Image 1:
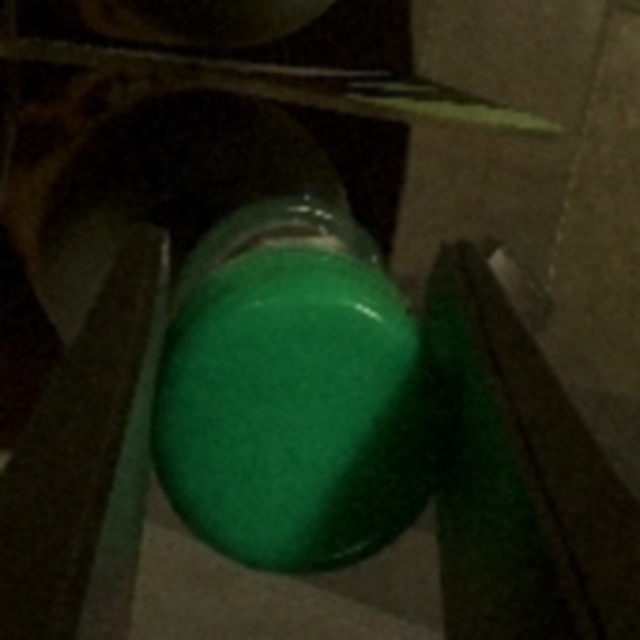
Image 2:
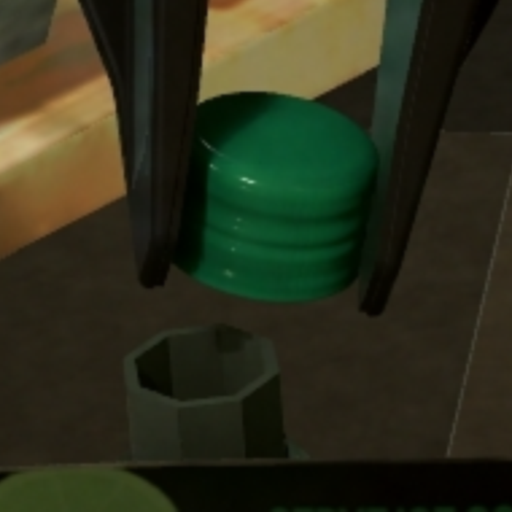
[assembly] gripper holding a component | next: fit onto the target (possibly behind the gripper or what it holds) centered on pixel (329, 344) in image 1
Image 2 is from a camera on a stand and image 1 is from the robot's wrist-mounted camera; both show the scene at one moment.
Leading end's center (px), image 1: (294, 381)
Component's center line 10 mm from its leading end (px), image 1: (298, 410)
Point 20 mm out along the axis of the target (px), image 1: (393, 392)
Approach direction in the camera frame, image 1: [-0.27, -0.04, 0.96]
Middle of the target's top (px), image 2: (200, 365)
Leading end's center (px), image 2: (258, 251)
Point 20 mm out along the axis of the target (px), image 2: (189, 226)
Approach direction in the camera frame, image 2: [0.06, 0.87, 0.48]
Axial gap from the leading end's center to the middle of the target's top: 16 mm
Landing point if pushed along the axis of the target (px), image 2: (267, 360)
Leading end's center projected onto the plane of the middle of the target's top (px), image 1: (252, 344)
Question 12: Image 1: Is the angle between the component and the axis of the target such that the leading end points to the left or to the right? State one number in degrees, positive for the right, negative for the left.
14
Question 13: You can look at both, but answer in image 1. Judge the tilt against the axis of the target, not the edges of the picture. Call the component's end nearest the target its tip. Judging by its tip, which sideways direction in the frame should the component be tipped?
Left
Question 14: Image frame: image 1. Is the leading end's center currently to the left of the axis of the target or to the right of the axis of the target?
Left
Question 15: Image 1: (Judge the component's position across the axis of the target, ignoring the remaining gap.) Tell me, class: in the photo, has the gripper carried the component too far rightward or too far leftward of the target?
It has carried it too far leftward.
